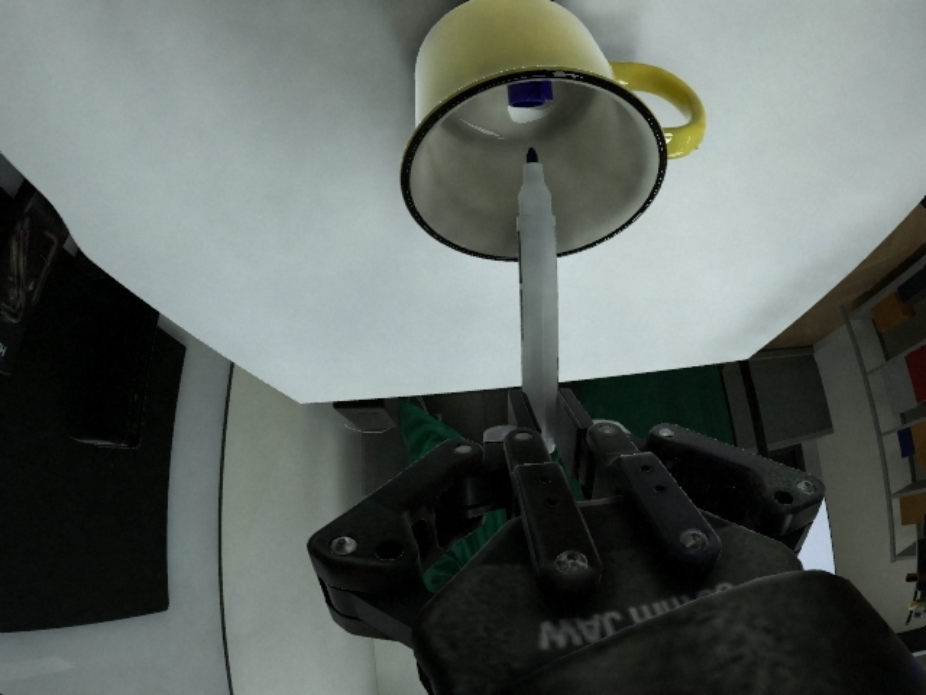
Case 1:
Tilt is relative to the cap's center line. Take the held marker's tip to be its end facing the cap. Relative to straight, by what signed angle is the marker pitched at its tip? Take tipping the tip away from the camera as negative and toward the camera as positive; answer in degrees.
-12°

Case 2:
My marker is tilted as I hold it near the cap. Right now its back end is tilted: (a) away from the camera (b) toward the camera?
b
